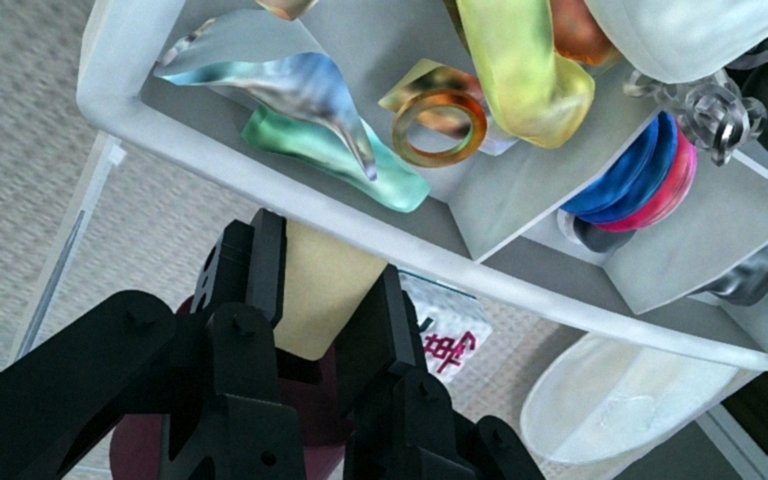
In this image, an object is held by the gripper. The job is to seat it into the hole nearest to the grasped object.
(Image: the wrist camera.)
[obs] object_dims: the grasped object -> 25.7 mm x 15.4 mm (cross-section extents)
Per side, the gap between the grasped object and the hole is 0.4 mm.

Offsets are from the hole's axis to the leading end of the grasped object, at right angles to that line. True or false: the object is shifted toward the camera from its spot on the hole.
True

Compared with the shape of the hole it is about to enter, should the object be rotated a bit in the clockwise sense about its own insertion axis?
No

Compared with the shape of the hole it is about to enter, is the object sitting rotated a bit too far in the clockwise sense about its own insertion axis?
Yes

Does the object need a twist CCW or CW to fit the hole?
It needs a 9° twist CCW.

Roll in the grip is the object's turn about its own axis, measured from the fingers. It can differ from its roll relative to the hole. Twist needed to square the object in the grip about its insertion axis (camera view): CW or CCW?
CCW

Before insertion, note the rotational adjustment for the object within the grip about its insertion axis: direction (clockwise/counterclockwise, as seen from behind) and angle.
Counterclockwise, 2°

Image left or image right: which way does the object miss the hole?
Image left
